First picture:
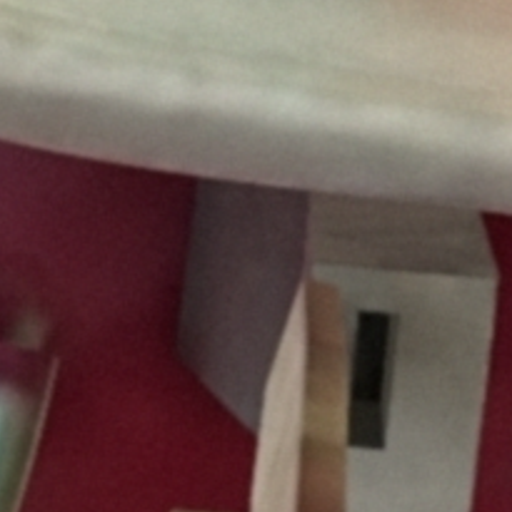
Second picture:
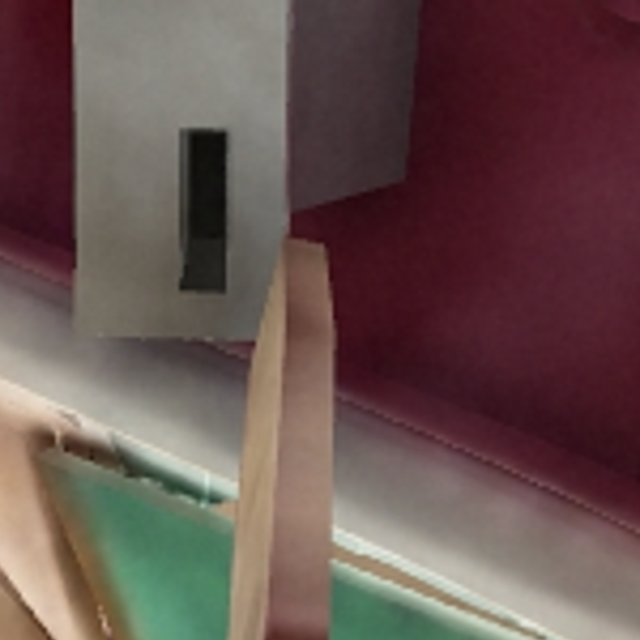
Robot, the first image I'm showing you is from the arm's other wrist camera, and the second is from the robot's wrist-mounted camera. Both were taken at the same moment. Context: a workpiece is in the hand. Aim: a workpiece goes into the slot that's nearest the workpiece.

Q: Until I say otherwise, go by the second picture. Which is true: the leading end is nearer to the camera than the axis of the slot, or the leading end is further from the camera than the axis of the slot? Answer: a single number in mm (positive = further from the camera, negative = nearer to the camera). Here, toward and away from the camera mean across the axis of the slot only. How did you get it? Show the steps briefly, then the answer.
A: The second picture: leading end at (287, 304), slot at (202, 211)
The first picture: leading end at (302, 336), slot at (371, 380)
Let g be the gap along the axis, d the offset away from the second picture's camera, and s the offset to the right in the second picture
s ≈ 8.3 mm
In the second picture it looks 6.8 mm out along the axis: 0.31 g + 0.95 d - 0.07 s = 6.8
In the first picture it looks -5.0 mm out along the axis: 0.32 g - 0.92 d - 0.23 s = -5.0
Solving: g = 6.5 mm, d = 5.6 mm
Answer: 5.6

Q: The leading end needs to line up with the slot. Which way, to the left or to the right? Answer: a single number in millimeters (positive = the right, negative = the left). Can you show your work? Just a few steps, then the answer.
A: Leading end at (287, 304), slot at (202, 211)
Gap along the axis ≈ 6.7 mm
Pushed straight in, it lands at (288, 279)
Its miss has a component of 91.6 px to the right
Scale that way ≈ 11.08 px/mm
Offset = 91.6 / 11.08 = 8.3 mm
Answer: -8.3

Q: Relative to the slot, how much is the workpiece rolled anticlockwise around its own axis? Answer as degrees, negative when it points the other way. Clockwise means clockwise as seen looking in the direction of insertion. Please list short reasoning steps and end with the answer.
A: Across its leading end, its midline runs from (266, 300) to (307, 309)
Matched to the slot, that would run from (266, 304) to (308, 305)
So it's rolled about 13° clockwise
Answer: -13

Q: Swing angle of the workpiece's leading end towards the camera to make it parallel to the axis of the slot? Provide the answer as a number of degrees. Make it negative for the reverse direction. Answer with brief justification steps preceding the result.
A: Leading end at (287, 304)
50 mm back along its center line: (277, 582)
If it were straight, that would be at (277, 573)
The difference has a component of 9.4 px further from the camera
At about 14.07 px/mm, that's 9.4 / 14.07 = 0.7 mm
Its back end leans asin(0.7 / 50) = 1° that way, so its leading end points nearer to the camera
Answer: -1
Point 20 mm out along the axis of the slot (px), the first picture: (377, 446)
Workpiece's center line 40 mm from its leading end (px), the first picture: (299, 471)
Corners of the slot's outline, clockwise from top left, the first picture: (358, 309), (400, 313), (385, 450), (344, 446)
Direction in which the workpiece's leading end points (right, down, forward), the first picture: [0.15, -0.26, 0.95]
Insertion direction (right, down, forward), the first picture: [0.15, -0.27, 0.95]
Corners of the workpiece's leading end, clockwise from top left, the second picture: (283, 233), (325, 243), (290, 374), (250, 364)
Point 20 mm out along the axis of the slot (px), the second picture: (190, 287)
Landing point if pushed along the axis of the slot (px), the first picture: (302, 317)

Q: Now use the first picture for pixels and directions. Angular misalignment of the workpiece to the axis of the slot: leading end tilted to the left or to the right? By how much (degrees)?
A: 0°
